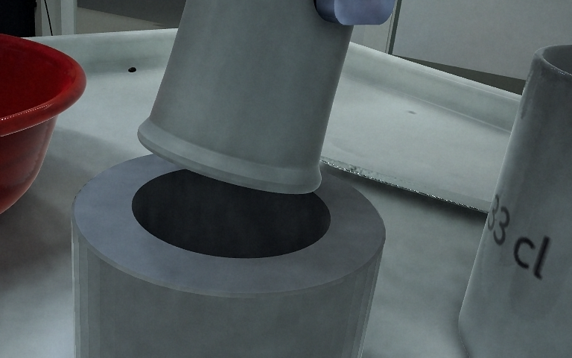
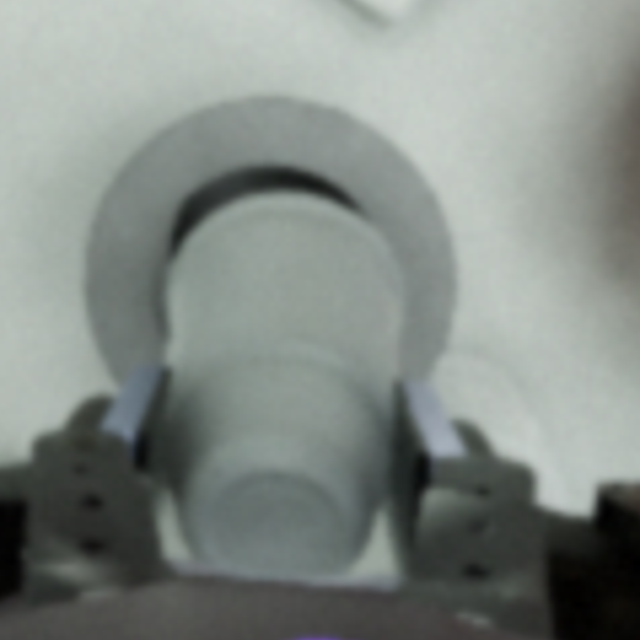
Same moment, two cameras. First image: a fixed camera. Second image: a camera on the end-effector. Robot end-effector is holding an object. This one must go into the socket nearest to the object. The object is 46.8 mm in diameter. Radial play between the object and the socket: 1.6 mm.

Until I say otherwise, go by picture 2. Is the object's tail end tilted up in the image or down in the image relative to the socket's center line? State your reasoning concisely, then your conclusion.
Leading end at [284, 300]
50 mm back along its center line: [277, 442]
If it were straight, that would be at [281, 364]
The difference has a component of 81.1 px down in the image
At about 6.33 px/mm, that's 81.1 / 6.33 = 12.8 mm
Its tail end leans asin(12.8 / 50) = 15° that way, so its leading end points up in the image
So: down
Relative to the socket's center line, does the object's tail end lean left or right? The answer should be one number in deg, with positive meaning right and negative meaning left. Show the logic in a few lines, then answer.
Leading end at [284, 300]
50 mm back along its center line: [277, 442]
If it were straight, that would be at [281, 364]
The difference has a component of 3.7 px left
At about 6.5 px/mm, that's 3.7 / 6.5 = 0.6 mm
Its tail end leans asin(0.6 / 50) = 1° that way, so its leading end points right
So: -1
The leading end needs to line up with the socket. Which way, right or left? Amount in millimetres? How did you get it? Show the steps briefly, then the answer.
Leading end at [284, 300], socket at [268, 285]
Gap along the axis ≈ 11.1 mm
Pushed straight in, it lands at [285, 289]
Its miss has a component of 16.5 px right
Scale that way ≈ 4.81 px/mm
Offset = 16.5 / 4.81 = 3.4 mm
So: 3.4 mm left
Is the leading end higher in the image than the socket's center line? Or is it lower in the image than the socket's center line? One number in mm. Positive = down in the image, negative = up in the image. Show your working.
Leading end at [284, 300], socket at [268, 285]
Gap along the axis ≈ 11.1 mm
Pushed straight in, it lands at [285, 289]
Its miss has a component of 4.2 px down in the image
Scale that way ≈ 4.74 px/mm
Offset = 4.2 / 4.74 = 0.9 mm
So: 0.9
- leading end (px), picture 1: [229, 160]
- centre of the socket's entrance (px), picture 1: [232, 206]
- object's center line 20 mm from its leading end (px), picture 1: [251, 83]
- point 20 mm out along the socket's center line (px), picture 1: [239, 132]
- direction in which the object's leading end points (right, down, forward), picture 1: [-0.29, 0.93, 0.21]
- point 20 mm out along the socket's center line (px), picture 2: [266, 304]
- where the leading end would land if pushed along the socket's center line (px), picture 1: [226, 200]
